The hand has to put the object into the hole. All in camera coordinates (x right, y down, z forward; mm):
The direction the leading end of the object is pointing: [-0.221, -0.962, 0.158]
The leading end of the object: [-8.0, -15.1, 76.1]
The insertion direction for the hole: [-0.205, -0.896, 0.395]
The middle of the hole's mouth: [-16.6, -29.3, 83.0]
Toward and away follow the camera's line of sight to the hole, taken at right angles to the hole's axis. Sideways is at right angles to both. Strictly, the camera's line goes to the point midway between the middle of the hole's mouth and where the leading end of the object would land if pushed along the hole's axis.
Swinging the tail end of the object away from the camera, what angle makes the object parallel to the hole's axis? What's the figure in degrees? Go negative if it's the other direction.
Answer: -14
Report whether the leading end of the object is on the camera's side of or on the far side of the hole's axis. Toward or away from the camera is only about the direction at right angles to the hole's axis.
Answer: camera's side
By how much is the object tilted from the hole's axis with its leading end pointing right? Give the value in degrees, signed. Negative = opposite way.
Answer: -2
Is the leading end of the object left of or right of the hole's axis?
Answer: right
